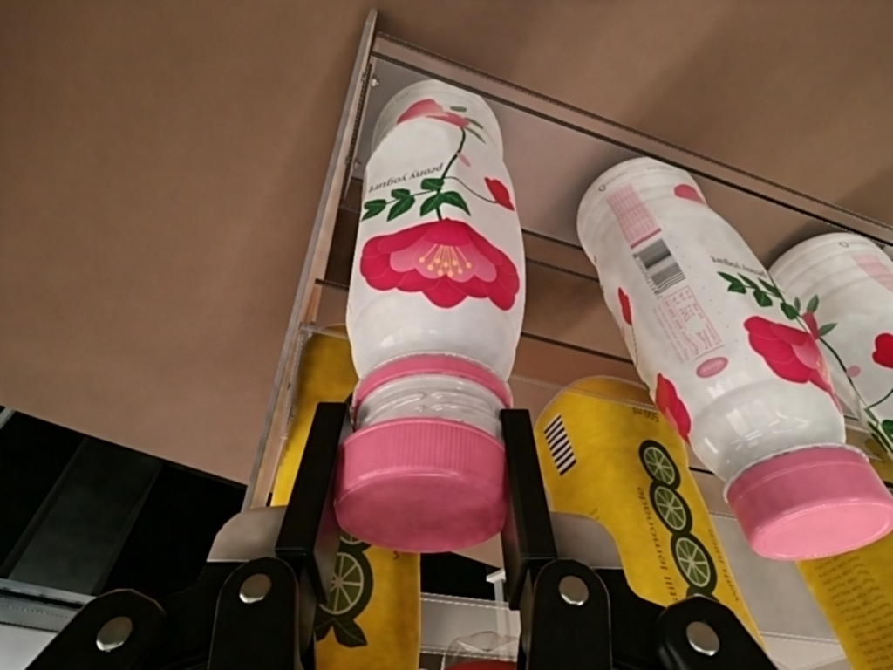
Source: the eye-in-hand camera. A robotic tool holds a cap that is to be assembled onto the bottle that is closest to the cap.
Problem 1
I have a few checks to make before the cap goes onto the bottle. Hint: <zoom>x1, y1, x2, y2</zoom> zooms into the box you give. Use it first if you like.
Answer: <zoom>240, 300, 570, 630</zoom>
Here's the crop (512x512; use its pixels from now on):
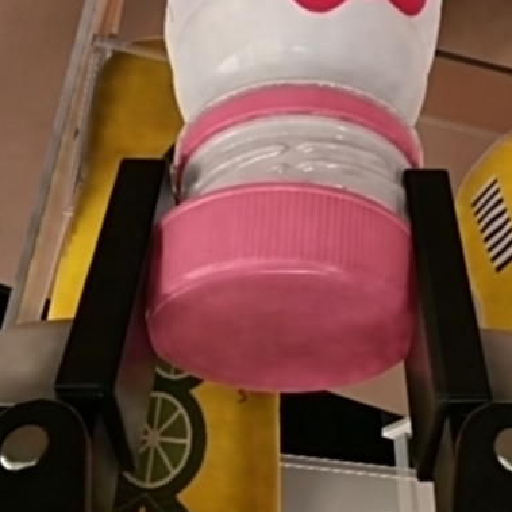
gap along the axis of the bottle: 0.0024 m

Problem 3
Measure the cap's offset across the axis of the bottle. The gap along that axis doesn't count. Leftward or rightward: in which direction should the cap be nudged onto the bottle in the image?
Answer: Rightward

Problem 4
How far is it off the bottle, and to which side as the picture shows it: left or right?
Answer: 1.8 mm to the left
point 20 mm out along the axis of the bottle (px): (295, 382)
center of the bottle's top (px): (297, 251)
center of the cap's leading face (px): (284, 262)

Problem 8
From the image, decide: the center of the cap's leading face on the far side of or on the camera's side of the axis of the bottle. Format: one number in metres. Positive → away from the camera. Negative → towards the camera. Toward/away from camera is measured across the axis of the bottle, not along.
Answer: -0.0006
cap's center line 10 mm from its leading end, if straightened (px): (282, 325)
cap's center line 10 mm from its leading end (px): (282, 326)
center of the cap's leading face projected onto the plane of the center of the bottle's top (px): (285, 248)
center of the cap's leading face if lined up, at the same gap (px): (297, 264)
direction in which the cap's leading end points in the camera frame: [0.00, -0.70, 0.72]

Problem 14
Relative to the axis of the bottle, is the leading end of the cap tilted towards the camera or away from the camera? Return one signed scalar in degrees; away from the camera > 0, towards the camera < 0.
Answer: -1.3
